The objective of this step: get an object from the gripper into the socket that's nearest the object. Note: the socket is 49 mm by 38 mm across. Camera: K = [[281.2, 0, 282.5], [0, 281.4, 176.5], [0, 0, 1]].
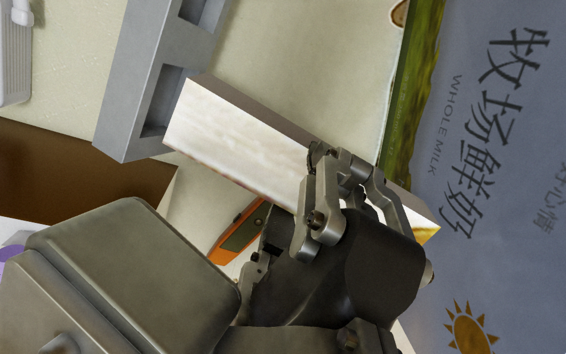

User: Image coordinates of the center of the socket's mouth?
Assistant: (170, 103)
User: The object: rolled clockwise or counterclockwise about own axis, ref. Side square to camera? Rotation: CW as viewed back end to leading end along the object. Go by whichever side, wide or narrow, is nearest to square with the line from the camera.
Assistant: counterclockwise
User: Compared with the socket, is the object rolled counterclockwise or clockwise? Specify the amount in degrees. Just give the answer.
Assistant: 6 degrees counterclockwise
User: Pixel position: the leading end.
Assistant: (185, 106)
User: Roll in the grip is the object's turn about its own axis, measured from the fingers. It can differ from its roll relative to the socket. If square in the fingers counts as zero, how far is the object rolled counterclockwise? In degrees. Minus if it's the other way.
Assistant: -1
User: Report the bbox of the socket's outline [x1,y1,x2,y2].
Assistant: [139, 62, 199, 138]
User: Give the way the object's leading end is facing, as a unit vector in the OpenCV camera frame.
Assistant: [-0.86, -0.49, -0.12]
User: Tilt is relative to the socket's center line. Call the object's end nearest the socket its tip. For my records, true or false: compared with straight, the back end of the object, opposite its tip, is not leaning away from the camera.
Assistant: False
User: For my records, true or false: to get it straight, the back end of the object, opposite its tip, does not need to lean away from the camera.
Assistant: True
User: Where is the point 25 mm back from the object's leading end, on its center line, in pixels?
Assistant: (219, 125)
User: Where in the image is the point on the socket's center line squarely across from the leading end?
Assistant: (182, 109)
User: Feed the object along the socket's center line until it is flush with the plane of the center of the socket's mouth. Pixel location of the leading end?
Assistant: (174, 99)
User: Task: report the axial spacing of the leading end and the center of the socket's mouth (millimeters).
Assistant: 9
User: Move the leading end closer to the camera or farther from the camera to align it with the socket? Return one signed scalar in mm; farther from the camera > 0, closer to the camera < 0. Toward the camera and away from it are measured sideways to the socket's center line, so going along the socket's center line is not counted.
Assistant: -2
